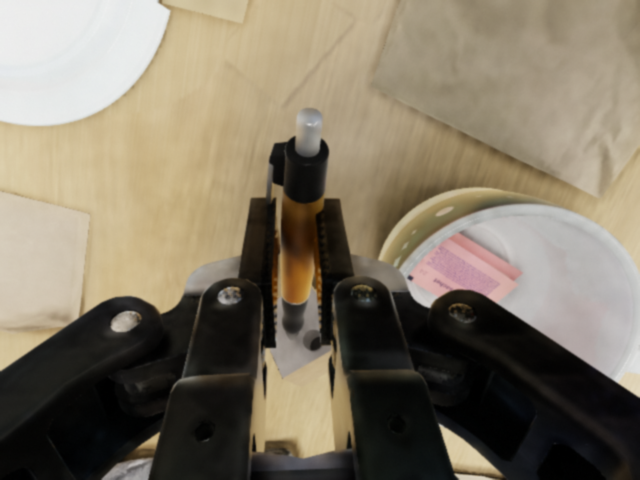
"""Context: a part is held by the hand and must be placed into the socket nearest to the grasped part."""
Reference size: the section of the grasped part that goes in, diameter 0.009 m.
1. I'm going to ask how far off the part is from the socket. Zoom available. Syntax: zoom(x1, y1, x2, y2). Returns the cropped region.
zoom(230, 290, 330, 390)
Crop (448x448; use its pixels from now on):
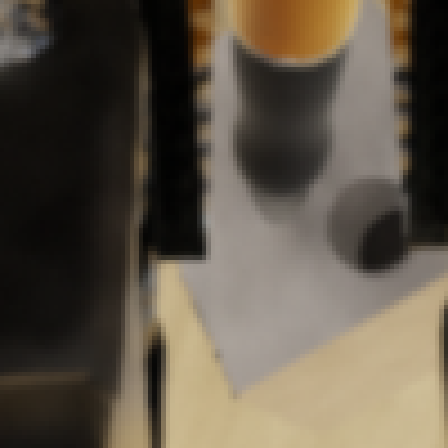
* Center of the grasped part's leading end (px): (276, 214)
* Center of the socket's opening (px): (372, 224)
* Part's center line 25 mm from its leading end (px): (283, 128)
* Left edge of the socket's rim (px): (326, 226)
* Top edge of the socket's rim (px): (372, 177)
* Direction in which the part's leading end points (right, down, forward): [-0.08, 0.54, 0.84]
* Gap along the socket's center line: 4 mm
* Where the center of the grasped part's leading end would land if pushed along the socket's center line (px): (285, 222)
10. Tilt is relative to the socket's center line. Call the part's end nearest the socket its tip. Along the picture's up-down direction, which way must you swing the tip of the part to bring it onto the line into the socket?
Upward
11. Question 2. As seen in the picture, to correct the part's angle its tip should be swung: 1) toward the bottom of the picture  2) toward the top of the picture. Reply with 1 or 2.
2
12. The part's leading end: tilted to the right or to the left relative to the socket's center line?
Left
